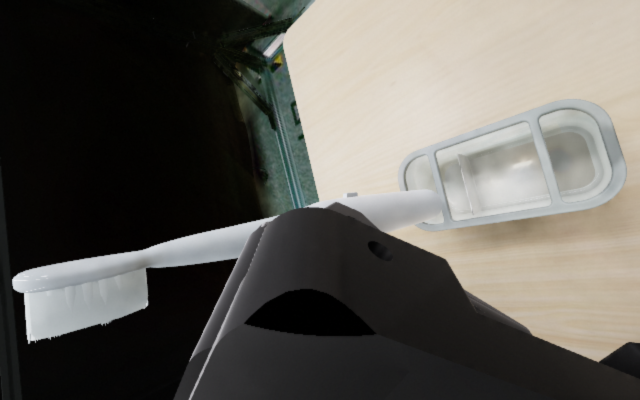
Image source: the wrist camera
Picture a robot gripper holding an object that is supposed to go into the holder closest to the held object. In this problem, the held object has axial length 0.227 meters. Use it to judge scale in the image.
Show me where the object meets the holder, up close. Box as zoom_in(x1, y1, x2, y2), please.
zoom_in(340, 90, 540, 290)
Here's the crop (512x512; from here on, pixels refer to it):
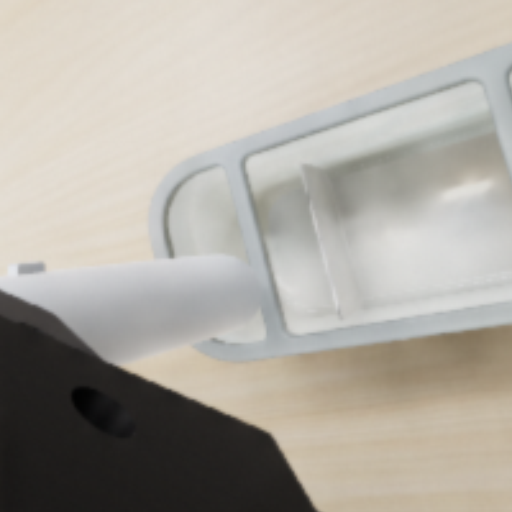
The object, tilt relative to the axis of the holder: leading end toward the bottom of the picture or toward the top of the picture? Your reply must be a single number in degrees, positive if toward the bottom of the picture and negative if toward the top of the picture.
0
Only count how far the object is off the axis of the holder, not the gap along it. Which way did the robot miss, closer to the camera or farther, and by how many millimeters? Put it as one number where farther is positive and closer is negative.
-16.4 mm
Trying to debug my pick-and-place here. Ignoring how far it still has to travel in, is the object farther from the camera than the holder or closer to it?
Closer
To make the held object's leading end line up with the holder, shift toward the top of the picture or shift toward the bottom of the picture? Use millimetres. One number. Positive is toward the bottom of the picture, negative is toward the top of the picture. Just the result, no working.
-11.9
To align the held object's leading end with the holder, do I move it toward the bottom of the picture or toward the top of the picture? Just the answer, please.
Up
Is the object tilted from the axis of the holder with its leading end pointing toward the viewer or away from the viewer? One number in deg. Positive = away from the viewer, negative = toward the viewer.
0
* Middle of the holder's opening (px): [207, 260]
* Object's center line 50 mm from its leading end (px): [152, 306]
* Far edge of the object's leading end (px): [187, 297]
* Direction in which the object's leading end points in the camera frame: [0.67, -0.06, 0.74]
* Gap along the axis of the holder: 31.6 mm
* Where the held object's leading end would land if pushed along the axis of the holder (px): [258, 285]
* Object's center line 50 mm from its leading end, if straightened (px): [151, 308]
